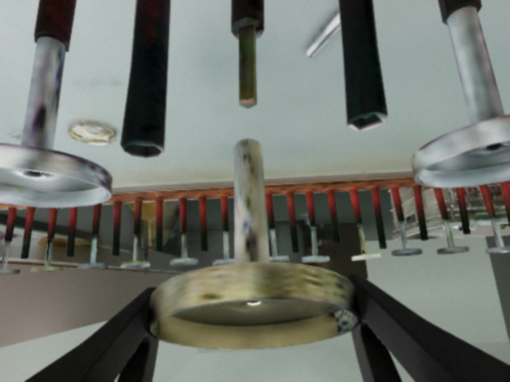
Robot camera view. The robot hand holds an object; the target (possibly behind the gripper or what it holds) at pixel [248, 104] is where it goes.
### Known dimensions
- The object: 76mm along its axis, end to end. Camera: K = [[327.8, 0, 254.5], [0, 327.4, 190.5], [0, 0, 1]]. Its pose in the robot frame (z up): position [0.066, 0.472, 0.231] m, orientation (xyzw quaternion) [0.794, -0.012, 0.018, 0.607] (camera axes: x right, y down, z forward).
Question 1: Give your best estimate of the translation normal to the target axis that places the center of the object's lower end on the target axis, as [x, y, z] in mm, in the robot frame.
[0.9, 3.1, 0.0]
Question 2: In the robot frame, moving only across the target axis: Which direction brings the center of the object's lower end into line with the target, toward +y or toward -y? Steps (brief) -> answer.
Move to the right ≈ 0.9 mm, along [1.00, 0.00, 0.00]
Move further from the camera ≈ -3.1 mm, along [0.00, -1.00, 0.00]
y: 0.9 × 0.0 + -3.1 × -1.0 = 3.1 mm
Final answer: +y
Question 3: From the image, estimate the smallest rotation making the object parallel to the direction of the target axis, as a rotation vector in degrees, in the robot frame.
[20, 0, 0]
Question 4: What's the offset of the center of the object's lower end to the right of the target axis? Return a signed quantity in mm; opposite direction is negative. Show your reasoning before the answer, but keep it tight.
Leading end at (247, 148), target at (248, 104)
Gap along the axis ≈ 20.0 mm
Pushed straight on, it lands at (246, 107)
Its miss has a component of 2.0 px to the left
Scale that way ≈ 2.2 px/mm
Offset = 2.0 / 2.2 = 0.9 mm
Final answer: -0.9
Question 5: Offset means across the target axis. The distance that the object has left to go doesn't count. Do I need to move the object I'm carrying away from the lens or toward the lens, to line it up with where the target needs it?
I need to move it toward the lens.
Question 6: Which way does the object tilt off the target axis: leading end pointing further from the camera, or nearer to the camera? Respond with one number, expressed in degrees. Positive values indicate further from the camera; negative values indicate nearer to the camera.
+20
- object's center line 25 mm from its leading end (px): (249, 194)
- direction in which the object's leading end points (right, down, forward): [-0.04, -0.82, 0.57]
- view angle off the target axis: 60 degrees
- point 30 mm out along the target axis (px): (250, 167)
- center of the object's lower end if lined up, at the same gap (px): (249, 145)
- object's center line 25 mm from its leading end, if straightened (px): (250, 203)
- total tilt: 20 degrees
